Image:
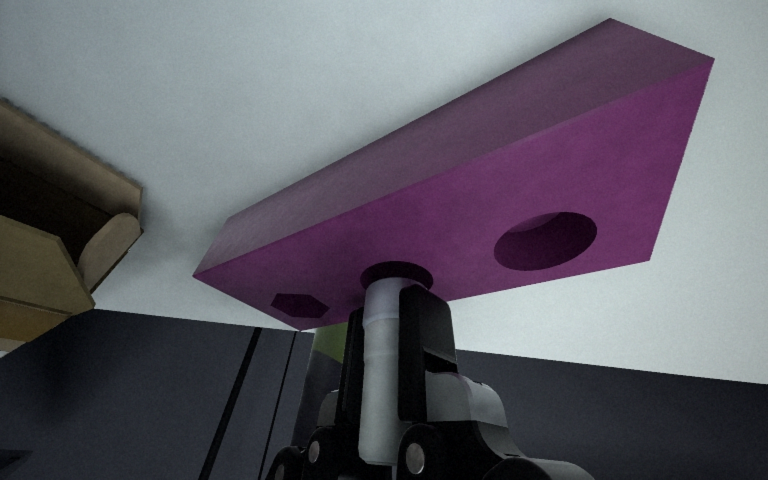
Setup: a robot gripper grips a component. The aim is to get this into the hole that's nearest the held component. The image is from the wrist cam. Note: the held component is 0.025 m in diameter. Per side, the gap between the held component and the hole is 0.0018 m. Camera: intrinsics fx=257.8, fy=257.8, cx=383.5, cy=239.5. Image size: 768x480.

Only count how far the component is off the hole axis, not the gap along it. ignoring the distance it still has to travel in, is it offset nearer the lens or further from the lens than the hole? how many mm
further from the lens, 4.5 mm
